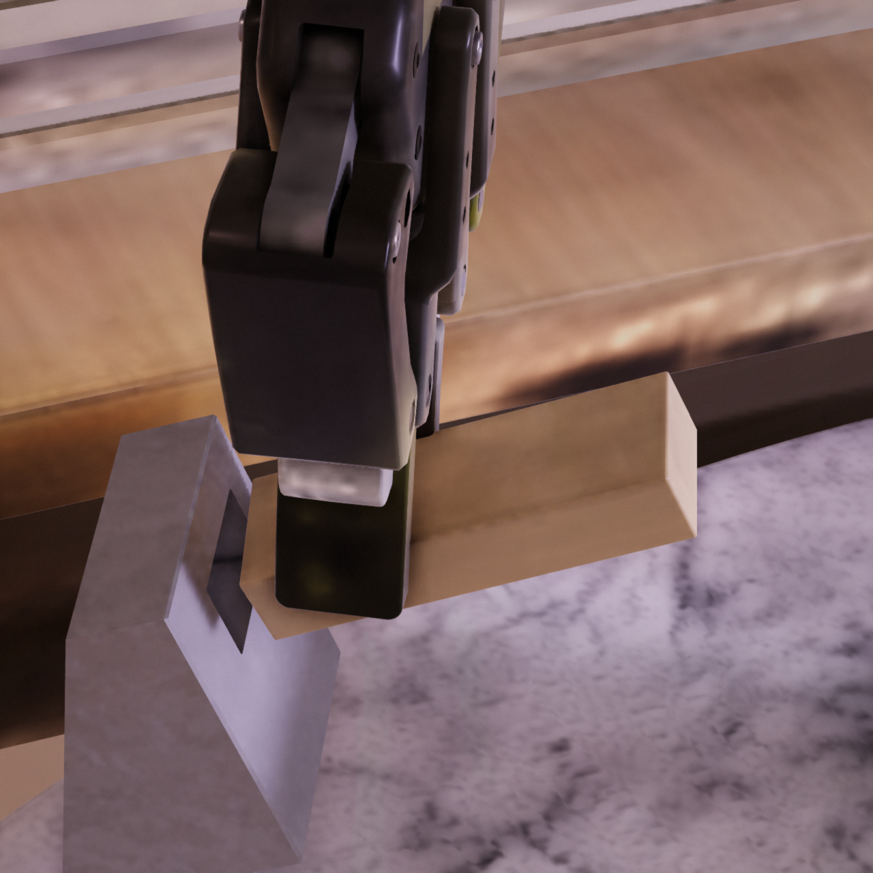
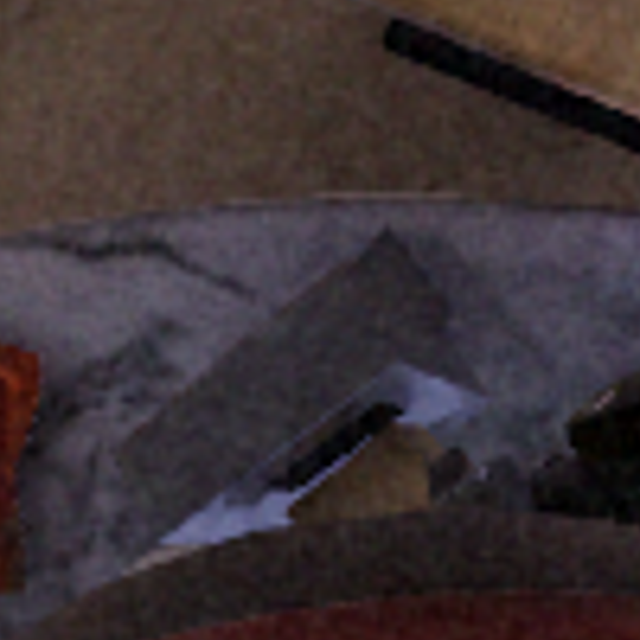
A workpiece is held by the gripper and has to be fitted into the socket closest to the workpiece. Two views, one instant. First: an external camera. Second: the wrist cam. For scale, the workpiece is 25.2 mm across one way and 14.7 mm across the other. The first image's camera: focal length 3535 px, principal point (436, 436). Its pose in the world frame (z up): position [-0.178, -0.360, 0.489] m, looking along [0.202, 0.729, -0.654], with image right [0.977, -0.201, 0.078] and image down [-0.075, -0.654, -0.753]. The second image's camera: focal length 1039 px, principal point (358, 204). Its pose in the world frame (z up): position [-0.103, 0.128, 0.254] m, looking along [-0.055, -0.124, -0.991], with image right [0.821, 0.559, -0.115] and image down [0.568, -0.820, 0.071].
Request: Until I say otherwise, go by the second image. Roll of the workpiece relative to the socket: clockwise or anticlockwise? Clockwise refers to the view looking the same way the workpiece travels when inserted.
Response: Anticlockwise
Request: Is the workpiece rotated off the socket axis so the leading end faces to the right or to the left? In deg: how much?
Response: 1° left
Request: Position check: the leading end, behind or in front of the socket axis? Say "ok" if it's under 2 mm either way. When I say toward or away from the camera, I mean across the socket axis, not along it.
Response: ok
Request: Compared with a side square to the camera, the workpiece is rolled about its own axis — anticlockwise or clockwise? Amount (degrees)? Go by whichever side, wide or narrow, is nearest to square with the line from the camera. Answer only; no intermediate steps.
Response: 21° anticlockwise
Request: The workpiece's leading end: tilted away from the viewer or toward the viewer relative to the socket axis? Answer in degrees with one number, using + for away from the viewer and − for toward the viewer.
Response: 2
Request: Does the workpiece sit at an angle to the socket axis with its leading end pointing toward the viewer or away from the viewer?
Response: Away
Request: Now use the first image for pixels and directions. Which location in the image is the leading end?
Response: (262, 559)
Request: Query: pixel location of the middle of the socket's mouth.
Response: (235, 570)
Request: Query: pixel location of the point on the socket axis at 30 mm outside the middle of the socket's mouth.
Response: (400, 536)
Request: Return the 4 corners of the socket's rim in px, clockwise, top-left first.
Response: (230, 487), (264, 552), (241, 655), (206, 590)
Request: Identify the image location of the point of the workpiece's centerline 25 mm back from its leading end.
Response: (398, 525)
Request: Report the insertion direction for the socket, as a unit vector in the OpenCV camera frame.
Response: [-0.93, 0.20, 0.31]
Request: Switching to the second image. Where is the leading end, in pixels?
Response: (356, 466)
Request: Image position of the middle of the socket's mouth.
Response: (335, 449)
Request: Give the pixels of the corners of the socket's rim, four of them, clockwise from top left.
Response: (257, 490), (378, 401), (408, 410), (295, 492)
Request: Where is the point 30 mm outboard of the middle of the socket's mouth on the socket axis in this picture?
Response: (426, 606)
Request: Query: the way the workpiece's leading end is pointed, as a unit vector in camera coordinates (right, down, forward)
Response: [-0.51, -0.72, 0.46]
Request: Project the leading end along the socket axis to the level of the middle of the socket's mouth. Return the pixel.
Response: (342, 443)
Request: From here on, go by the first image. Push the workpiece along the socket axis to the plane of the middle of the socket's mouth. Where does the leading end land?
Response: (237, 564)
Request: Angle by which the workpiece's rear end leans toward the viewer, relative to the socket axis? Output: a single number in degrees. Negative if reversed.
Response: 0
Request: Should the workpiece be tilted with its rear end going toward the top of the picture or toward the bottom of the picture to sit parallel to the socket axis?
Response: Down
